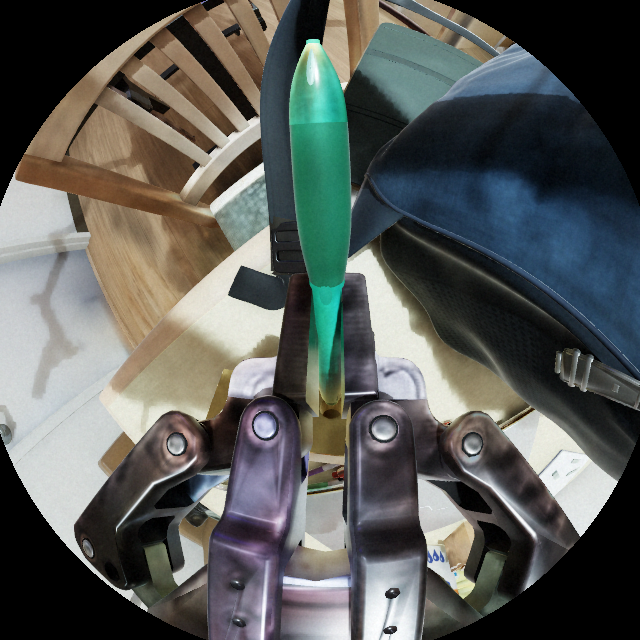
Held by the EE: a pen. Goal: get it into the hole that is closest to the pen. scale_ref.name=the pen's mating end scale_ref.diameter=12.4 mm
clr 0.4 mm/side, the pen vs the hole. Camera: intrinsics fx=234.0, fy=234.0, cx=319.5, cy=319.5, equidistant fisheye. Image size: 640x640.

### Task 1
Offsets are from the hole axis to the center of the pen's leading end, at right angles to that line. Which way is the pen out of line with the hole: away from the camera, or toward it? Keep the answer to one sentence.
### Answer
It is out of line away from the camera.

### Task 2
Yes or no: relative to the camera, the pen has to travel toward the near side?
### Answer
Yes
